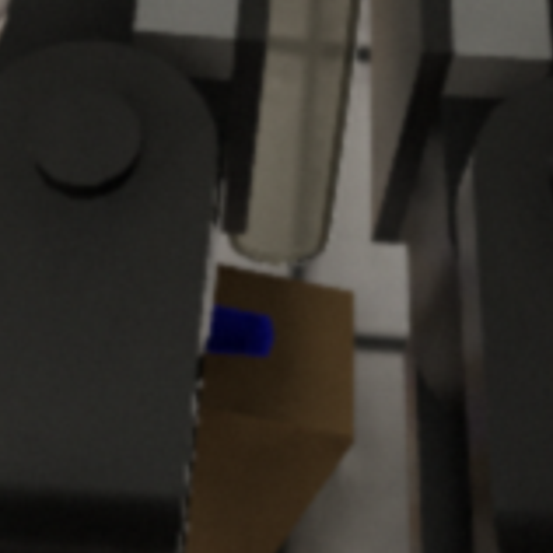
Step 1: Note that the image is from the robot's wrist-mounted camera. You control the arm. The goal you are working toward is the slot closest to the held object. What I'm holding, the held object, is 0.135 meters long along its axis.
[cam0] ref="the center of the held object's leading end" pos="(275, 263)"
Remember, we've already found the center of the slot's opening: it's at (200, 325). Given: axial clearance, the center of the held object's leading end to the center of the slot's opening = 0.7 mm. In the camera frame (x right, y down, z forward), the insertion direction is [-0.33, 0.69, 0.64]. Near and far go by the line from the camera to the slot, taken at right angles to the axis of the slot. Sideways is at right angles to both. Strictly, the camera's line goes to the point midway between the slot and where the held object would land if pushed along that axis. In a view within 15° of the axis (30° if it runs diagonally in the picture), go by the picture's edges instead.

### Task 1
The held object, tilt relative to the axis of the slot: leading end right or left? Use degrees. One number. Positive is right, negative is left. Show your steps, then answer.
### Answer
Leading end at (275, 263)
30 mm back along its center line: (294, 69)
If it were straight, that would be at (379, 76)
The difference has a component of 77.9 px left
At about 11.32 px/mm, that's 77.9 / 11.32 = 6.9 mm
Its tail end leans asin(6.9 / 30) = 13° that way, so its leading end points right
Answer: 13

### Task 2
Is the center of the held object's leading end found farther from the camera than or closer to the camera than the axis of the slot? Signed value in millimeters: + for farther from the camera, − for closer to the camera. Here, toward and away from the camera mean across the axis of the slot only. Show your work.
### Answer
Leading end at (275, 263), slot at (200, 325)
Gap along the axis ≈ 0.7 mm
Pushed straight in, it lands at (273, 267)
Its miss has a component of 86.2 px farther from the camera
Scale that way ≈ 8.29 px/mm
Offset = 86.2 / 8.29 = 10.4 mm
Answer: 10.4

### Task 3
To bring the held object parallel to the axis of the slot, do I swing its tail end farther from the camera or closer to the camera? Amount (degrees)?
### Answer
Farther, 7 degrees
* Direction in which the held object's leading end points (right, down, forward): [-0.08, 0.72, 0.69]
